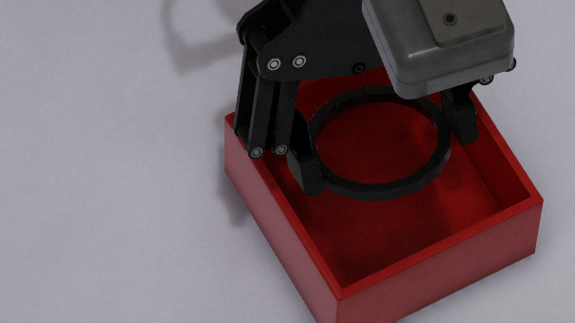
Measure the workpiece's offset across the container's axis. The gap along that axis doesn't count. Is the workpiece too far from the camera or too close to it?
Too close to the camera, by 6.2 mm.
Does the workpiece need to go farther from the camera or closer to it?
Farther from the camera, by 6.2 mm.
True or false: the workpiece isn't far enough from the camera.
True
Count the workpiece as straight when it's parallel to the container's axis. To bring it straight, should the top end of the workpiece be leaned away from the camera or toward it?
Lean it 14 degrees toward the camera.
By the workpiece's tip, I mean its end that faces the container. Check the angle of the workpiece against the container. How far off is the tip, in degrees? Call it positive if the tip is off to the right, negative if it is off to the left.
+7°
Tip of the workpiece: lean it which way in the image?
Left
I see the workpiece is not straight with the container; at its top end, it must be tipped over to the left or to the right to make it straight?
It must be tipped to the right.
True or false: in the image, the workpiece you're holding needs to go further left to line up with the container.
False
